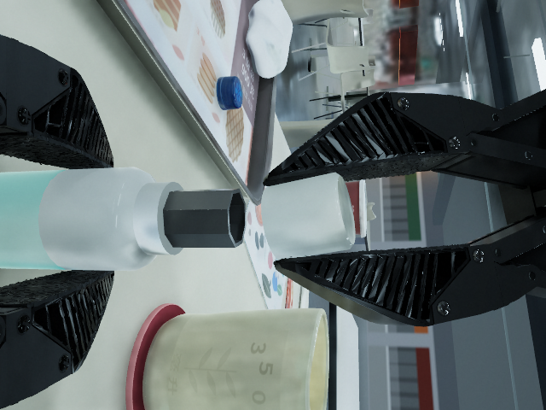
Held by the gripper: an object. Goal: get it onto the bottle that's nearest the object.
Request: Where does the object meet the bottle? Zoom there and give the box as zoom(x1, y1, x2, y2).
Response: zoom(150, 120, 370, 340)
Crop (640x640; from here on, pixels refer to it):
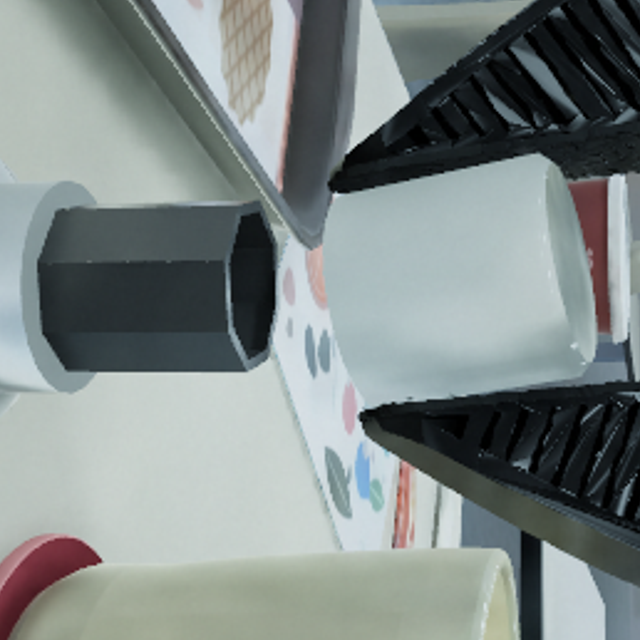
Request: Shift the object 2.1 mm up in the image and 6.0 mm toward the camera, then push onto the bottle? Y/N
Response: No. Swing the object's back end 10 degrees down in the image and 5 degrees away from the camera, pivoting on its leading end. Then make that move, and push it straight on.
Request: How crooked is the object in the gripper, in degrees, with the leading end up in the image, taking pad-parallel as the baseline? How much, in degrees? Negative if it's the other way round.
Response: 0
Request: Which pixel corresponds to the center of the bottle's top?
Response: (254, 285)
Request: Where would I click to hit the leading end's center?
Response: (364, 300)
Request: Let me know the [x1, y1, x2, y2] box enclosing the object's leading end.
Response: [322, 194, 401, 408]
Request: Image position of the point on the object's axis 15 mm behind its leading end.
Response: (479, 279)
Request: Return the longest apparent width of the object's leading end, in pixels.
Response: 217
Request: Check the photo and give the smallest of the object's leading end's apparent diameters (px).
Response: 69
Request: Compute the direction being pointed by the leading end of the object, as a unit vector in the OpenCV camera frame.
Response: [-0.93, 0.19, 0.31]
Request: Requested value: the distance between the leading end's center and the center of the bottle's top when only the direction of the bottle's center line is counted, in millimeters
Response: 12.5
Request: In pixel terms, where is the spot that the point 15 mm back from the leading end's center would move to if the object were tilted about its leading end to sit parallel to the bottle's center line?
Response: (483, 299)
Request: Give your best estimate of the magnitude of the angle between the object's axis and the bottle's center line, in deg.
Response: 11
